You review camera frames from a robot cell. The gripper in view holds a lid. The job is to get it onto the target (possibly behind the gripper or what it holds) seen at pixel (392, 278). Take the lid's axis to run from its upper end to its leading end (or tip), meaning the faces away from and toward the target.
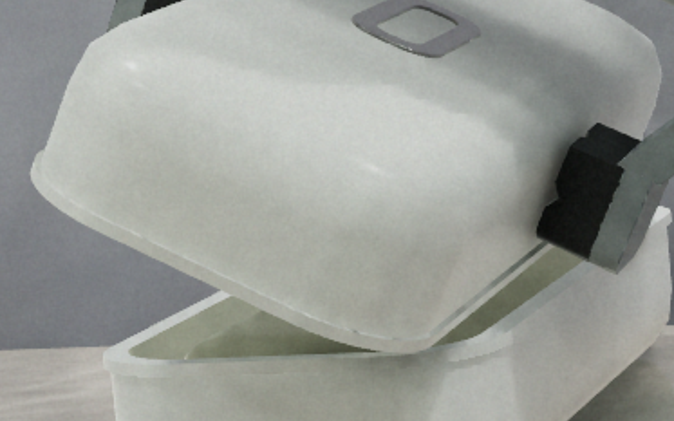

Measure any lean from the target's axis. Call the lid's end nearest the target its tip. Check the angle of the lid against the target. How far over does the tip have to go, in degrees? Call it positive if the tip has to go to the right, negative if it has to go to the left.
+25°
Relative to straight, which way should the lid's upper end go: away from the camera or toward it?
Its upper end should go away from the camera.
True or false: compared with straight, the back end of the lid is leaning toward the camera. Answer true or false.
true
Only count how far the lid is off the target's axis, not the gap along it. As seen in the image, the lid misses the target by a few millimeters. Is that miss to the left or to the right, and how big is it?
To the left, 4 mm
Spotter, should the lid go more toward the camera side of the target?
No
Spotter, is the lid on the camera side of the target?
Yes
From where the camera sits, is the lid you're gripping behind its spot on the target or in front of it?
In front
